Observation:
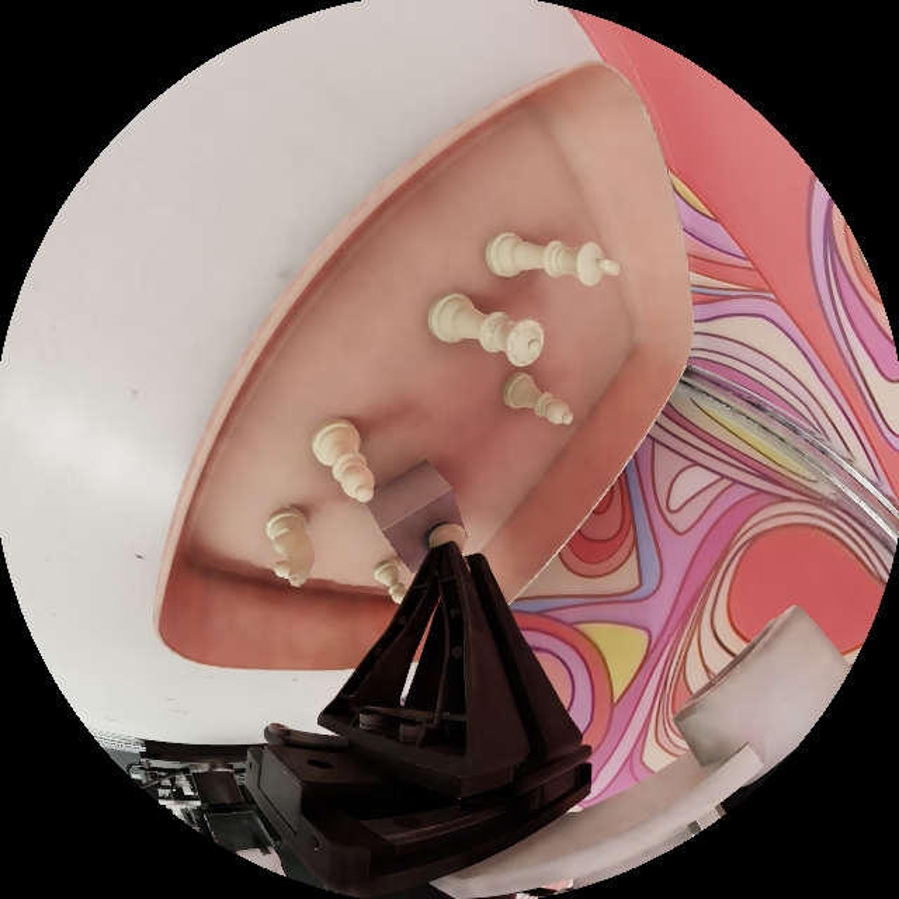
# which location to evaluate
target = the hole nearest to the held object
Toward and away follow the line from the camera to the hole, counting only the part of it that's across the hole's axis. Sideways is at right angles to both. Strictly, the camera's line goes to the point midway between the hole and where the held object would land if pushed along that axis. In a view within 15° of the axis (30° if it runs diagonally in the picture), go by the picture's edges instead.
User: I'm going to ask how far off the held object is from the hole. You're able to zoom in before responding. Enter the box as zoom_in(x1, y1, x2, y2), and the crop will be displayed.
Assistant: zoom_in(380, 440, 530, 590)
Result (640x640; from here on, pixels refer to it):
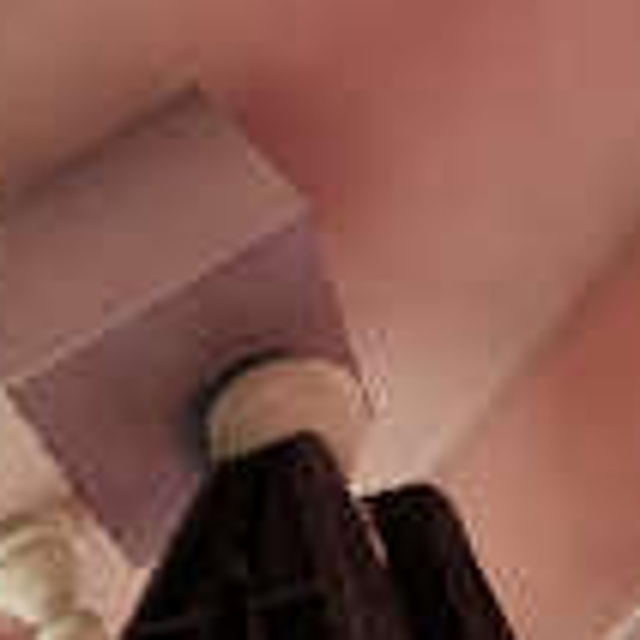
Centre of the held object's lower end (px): (285, 414)
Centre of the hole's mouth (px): (245, 412)
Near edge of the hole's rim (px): (215, 374)
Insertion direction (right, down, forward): [-0.52, -0.49, 0.70]
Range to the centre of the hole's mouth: 13.8 cm
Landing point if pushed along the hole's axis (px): (256, 378)
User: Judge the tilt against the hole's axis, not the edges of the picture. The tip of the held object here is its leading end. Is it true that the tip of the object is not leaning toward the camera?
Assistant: Yes
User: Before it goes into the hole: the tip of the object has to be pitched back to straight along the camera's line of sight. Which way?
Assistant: Toward the lens
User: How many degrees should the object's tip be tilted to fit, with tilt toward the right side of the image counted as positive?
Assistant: -15°
